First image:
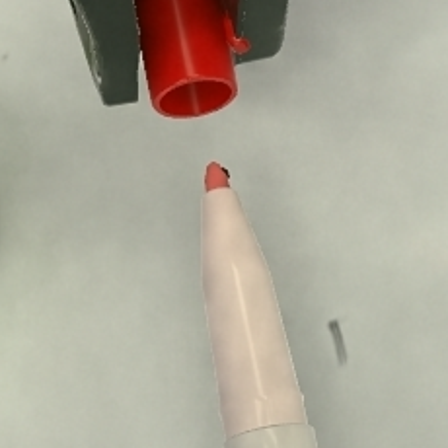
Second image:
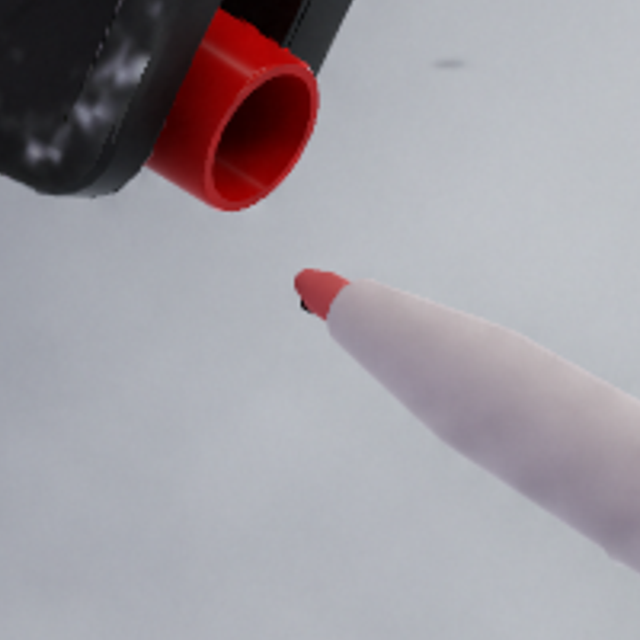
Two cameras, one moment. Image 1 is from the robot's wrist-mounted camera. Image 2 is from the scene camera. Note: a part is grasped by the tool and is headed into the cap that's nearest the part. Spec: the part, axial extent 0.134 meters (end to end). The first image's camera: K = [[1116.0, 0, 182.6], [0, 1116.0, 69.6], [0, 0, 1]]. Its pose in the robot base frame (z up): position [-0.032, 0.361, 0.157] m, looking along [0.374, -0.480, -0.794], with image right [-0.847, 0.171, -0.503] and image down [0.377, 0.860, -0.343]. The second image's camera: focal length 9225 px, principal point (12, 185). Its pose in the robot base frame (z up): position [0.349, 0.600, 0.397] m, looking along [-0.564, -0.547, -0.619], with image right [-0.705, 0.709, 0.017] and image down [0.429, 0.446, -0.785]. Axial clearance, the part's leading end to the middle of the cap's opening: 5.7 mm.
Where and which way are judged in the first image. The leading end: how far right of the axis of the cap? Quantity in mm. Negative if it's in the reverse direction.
0.5
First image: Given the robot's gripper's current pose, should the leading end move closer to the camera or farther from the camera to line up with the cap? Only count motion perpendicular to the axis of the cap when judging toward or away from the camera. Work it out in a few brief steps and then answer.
The first image: leading end at (213, 162), cap at (195, 98)
The second image: leading end at (298, 277), cap at (261, 137)
Let g be the gap along the axis, d the offset away from the first image's camera, and s the offset to the right in the first image
s ≈ 0.5 mm
In the first image it looks 8.1 mm out along the axis: 0.9 g + 0.44 d = 8.1
In the second image it looks 6.1 mm across the axis (down is positive): 0.93 d - 0.38 s = 6.1
Solving: g = 5.7 mm, d = 6.8 mm
=> closer
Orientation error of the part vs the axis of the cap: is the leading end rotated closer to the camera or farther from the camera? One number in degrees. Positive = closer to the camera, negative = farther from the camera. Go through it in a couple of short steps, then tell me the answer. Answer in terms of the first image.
If it were straight, the part would be seen about 67° from end-on
It's seen about 66° from end-on
Its back end leans 67 - 66 = 1° closer to the camera, so its leading end points farther from the camera
=> -1
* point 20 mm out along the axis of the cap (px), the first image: (228, 257)
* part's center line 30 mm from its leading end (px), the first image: (263, 410)
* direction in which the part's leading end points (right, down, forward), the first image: [-0.17, -0.86, 0.49]
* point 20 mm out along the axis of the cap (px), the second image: (502, 289)
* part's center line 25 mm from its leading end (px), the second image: (602, 463)
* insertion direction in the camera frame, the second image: [-0.71, -0.46, 0.54]
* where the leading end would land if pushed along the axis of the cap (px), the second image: (231, 234)
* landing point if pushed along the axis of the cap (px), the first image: (204, 121)
